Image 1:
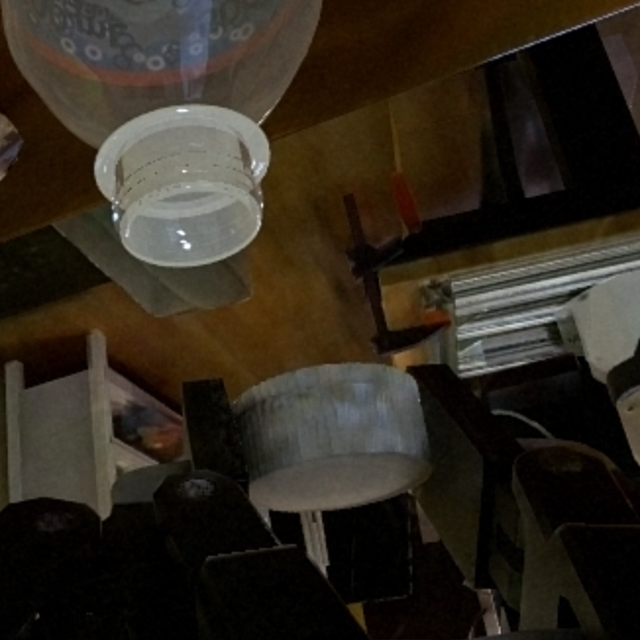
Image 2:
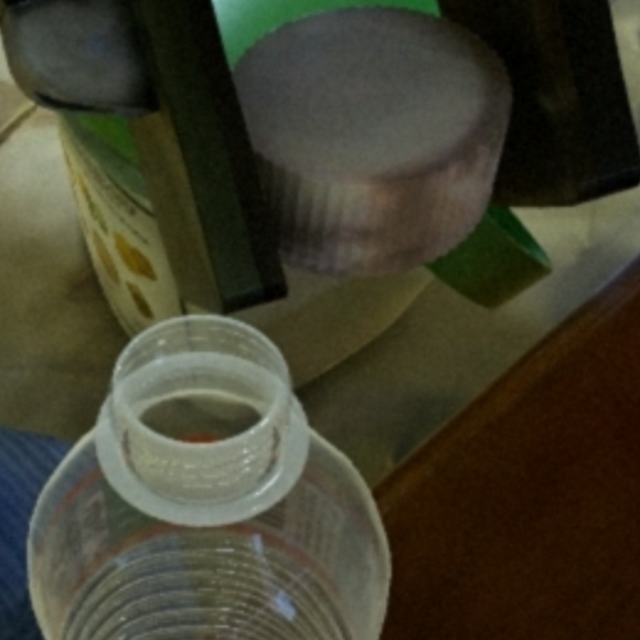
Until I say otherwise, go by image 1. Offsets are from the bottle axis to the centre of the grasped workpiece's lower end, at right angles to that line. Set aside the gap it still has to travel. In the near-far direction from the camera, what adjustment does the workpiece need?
Move it nearer the camera.

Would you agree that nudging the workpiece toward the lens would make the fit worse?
No

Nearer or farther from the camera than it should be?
farther

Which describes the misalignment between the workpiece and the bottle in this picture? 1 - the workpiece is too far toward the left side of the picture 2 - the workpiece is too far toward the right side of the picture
2

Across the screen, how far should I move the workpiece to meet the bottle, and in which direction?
17 mm to the left

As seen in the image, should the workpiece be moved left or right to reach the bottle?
Left
